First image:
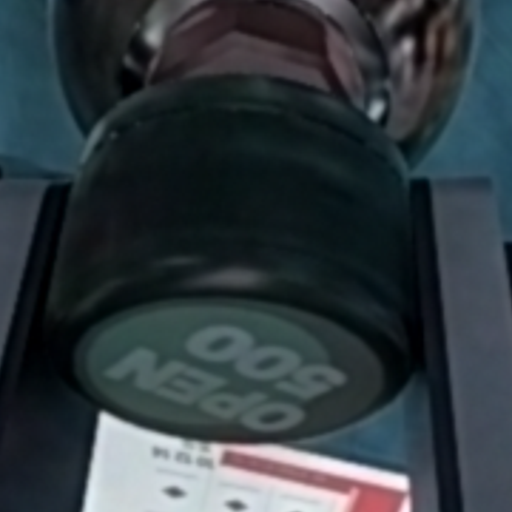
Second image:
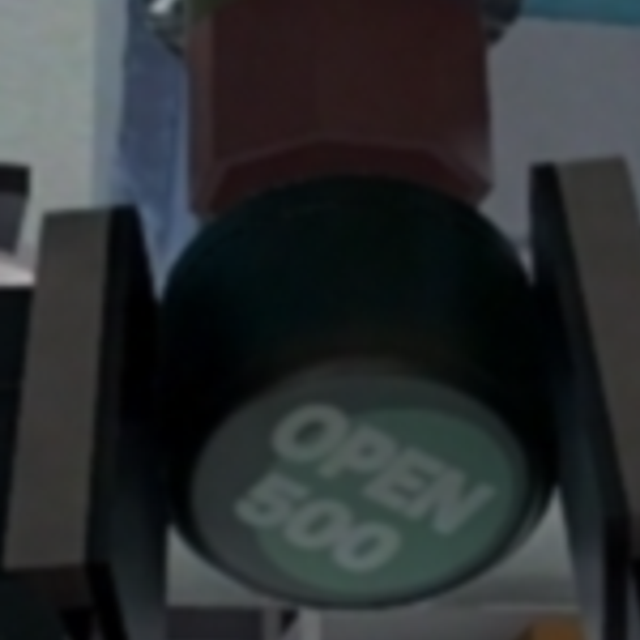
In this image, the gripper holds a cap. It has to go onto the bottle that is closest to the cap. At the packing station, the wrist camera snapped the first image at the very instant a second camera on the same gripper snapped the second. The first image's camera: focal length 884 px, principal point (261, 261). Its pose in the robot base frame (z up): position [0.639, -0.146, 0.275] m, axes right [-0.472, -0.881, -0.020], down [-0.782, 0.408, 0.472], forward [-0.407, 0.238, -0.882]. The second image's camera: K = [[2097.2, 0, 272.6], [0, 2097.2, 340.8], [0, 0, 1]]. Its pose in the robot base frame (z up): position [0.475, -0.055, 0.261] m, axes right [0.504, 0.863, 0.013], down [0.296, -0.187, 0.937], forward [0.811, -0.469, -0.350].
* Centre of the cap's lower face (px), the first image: (243, 192)
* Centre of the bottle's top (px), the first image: (250, 153)
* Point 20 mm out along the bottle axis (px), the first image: (243, 243)
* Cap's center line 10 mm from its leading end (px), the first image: (237, 284)
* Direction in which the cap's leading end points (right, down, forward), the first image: [0.05, -0.82, 0.57]
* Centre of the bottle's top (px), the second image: (338, 199)
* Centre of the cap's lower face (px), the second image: (345, 319)
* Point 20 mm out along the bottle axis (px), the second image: (344, 436)
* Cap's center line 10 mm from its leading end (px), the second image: (352, 408)
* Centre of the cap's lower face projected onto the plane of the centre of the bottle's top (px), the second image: (342, 201)
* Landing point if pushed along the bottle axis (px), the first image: (247, 151)
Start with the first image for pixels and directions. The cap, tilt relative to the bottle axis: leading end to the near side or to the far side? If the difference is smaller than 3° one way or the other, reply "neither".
Near side
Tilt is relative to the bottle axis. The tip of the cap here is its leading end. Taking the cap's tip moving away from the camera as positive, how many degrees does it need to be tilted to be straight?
27°
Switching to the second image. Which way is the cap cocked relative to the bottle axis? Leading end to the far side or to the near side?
Far side
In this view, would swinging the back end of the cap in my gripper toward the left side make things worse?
No
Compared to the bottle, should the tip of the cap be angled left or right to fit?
Right.
